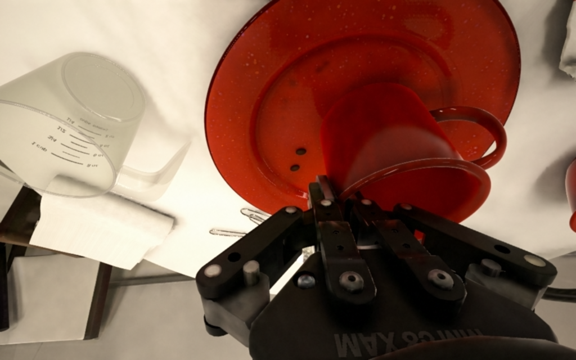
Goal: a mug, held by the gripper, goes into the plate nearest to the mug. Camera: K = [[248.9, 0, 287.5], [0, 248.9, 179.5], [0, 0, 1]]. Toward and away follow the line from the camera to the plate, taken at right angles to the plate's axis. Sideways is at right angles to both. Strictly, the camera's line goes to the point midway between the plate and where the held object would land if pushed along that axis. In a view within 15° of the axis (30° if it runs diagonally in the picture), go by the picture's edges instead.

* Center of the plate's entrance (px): [353, 139]
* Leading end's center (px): [368, 127]
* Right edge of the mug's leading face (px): [420, 107]
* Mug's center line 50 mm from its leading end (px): [387, 174]
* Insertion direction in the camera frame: [-0.02, -0.74, 0.67]
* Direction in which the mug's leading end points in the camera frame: [-0.05, -0.77, 0.63]
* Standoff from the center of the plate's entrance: 10.5 mm
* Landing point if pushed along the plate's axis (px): [365, 119]
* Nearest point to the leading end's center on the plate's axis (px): [355, 146]
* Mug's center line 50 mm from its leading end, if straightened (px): [386, 172]
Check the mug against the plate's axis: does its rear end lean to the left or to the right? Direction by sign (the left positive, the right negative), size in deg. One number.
0
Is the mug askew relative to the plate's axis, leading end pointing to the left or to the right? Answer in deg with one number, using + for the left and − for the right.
0
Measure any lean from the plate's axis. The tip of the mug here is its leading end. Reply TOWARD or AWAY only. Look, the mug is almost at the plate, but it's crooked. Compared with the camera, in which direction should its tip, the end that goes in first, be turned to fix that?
AWAY
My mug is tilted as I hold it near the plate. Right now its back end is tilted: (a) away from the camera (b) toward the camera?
a
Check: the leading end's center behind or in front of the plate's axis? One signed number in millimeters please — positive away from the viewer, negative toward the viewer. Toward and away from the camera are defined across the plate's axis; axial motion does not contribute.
-14.9
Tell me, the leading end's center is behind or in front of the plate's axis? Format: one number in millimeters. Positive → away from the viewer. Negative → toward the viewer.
-14.9
